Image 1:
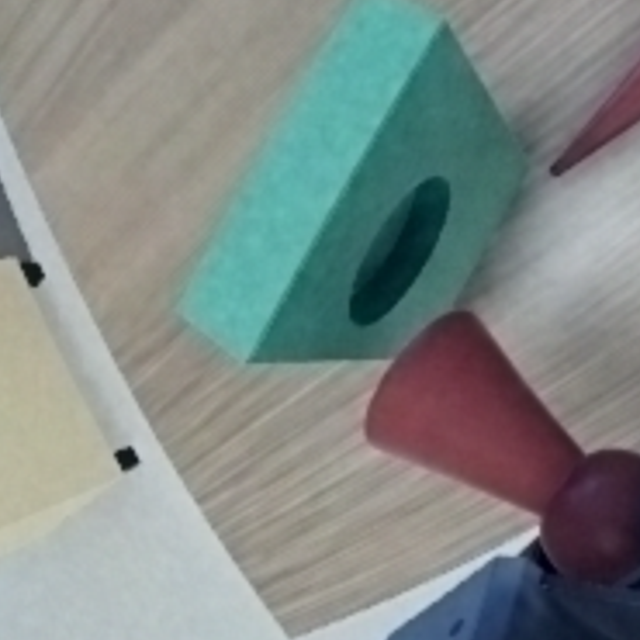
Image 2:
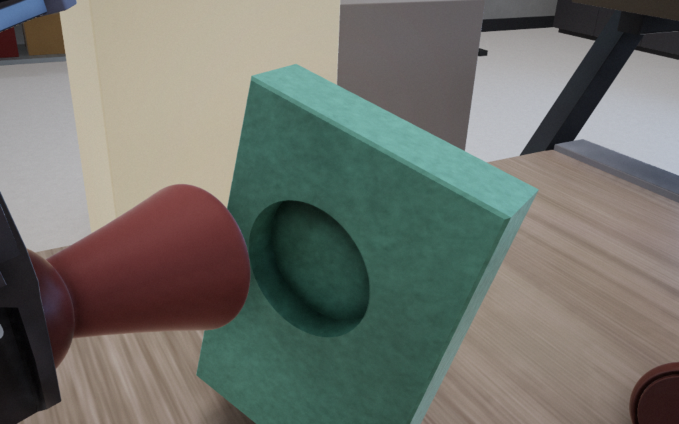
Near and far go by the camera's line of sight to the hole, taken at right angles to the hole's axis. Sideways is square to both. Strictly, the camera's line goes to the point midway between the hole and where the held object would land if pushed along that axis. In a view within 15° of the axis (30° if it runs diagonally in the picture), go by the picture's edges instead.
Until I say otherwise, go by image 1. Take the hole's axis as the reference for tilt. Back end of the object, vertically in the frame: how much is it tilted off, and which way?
4°, down
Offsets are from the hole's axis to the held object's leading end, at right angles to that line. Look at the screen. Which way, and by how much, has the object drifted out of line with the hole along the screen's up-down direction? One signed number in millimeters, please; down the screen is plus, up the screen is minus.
+22 mm
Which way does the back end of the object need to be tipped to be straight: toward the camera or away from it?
The back end needs to be tipped away from the camera.
